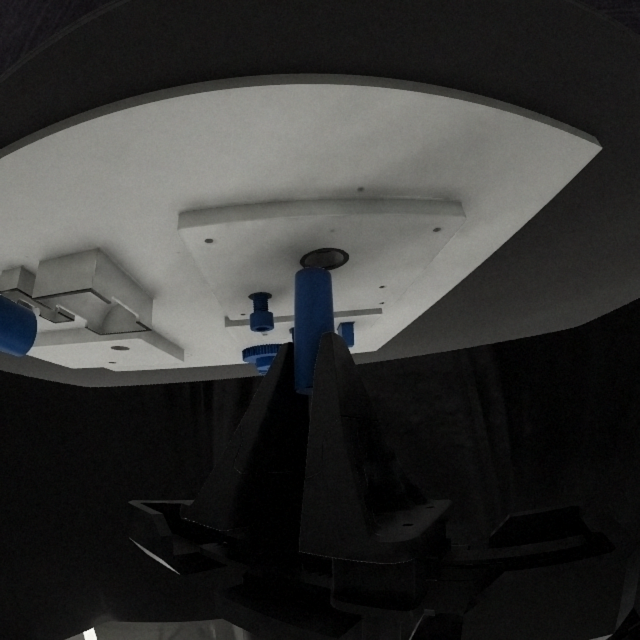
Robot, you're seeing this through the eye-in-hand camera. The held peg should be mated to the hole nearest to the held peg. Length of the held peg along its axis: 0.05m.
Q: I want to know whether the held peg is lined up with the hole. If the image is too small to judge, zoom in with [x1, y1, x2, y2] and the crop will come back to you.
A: [230, 220, 410, 400]
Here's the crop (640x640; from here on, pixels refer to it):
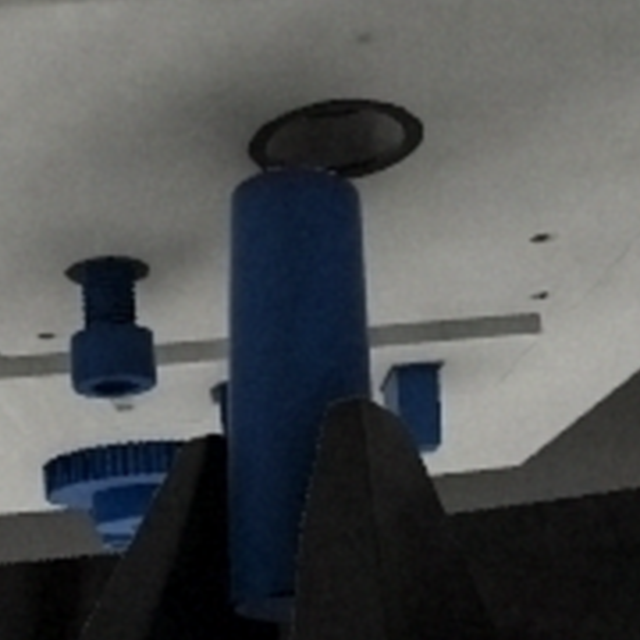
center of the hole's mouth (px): [335, 143]
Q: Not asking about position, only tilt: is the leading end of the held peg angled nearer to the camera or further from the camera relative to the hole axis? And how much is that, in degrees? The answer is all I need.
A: further, 8 deg
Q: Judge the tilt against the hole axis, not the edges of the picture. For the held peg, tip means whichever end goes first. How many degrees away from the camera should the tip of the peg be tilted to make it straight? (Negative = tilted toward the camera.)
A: -8°
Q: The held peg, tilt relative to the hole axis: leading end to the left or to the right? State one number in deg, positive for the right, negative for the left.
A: 5
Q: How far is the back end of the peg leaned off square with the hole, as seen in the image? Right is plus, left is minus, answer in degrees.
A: -5°
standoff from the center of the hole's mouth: 7 mm
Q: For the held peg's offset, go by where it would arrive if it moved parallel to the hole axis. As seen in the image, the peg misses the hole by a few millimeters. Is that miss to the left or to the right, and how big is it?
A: To the left, 6 mm
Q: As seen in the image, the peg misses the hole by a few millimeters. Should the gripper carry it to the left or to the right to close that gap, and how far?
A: To the right, 6 mm
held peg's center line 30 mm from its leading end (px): [299, 432]
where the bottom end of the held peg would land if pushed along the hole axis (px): [289, 148]
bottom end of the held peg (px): [295, 199]
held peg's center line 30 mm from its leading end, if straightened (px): [323, 440]
